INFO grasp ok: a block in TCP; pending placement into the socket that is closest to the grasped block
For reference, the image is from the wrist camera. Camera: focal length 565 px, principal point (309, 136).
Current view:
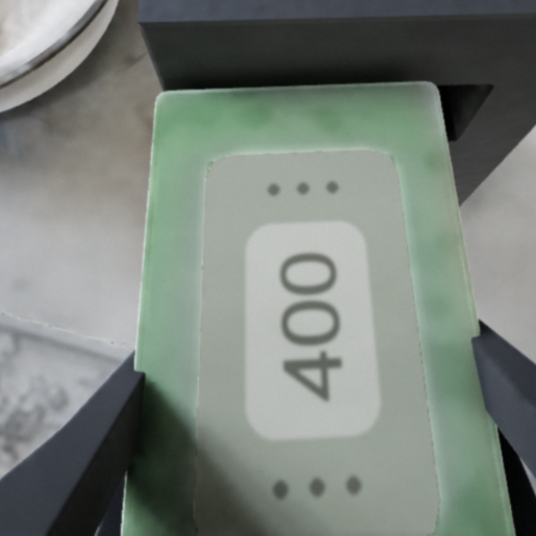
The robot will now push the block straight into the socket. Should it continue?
Not yet. Turn the block 2° clockwise, as seen from its back end. Move the block 14.3 mm right and 13.0 mm farther from the camera. Then push it straight in.
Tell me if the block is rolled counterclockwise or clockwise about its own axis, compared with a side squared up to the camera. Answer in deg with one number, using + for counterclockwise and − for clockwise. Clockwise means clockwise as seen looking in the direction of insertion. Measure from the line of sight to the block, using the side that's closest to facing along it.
-1
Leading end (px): (298, 116)
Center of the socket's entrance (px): (358, 119)
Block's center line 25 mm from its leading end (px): (303, 222)
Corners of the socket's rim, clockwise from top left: (233, 92), (496, 83), (457, 140), (242, 149)
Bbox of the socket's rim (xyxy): [233, 83, 496, 149]
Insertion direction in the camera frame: [-0.06, -0.91, 0.42]
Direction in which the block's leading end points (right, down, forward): [-0.05, -0.90, 0.44]
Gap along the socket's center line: 4.4 mm
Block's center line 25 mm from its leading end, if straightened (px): (304, 223)
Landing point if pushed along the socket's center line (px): (297, 100)
